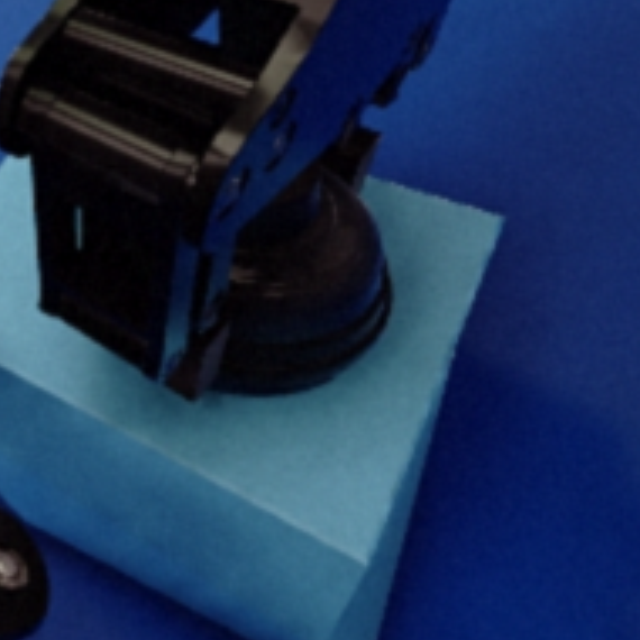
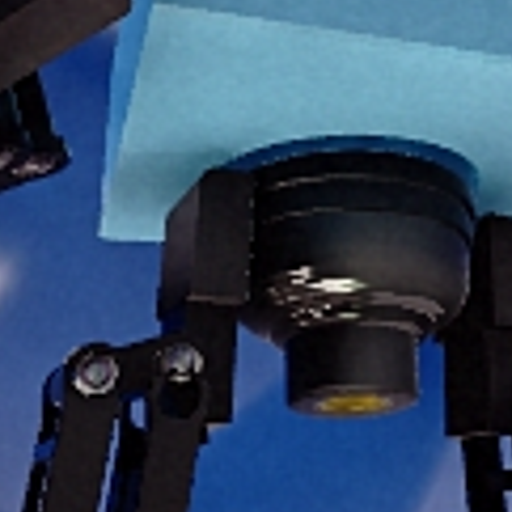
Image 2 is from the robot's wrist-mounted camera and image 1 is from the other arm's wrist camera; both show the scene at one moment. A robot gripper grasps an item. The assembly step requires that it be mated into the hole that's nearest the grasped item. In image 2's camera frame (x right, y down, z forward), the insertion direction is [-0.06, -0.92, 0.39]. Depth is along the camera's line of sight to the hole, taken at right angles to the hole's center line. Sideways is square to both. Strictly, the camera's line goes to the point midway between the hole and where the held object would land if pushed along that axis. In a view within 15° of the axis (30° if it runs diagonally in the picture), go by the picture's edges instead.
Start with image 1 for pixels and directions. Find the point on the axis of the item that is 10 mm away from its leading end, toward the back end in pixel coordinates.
(238, 245)
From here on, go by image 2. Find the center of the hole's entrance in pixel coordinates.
(344, 192)
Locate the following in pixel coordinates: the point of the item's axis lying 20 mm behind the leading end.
(350, 329)
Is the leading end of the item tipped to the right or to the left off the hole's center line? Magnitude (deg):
0 degrees
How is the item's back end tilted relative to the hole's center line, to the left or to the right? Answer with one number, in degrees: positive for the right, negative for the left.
0
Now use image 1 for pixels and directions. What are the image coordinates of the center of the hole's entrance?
(215, 284)
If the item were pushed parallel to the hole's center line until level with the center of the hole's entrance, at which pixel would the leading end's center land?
(234, 287)
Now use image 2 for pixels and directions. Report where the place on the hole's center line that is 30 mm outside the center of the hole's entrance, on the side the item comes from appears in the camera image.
(352, 385)
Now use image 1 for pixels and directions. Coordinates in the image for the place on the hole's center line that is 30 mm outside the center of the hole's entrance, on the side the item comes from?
(239, 170)
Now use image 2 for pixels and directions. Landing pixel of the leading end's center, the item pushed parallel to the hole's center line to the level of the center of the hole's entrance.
(345, 198)
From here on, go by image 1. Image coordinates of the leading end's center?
(236, 281)
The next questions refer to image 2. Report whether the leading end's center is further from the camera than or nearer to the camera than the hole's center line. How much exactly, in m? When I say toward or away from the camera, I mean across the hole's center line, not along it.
0.0028 m further
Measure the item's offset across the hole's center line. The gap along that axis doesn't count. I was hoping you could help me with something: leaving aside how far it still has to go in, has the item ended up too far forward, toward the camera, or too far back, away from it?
back
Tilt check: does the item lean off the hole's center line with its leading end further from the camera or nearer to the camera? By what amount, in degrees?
5 degrees further
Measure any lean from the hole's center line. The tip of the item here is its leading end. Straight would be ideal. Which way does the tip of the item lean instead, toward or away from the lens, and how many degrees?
Away from the lens, 5°
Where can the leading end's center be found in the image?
(346, 208)
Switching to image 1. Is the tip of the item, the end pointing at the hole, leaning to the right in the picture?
Yes
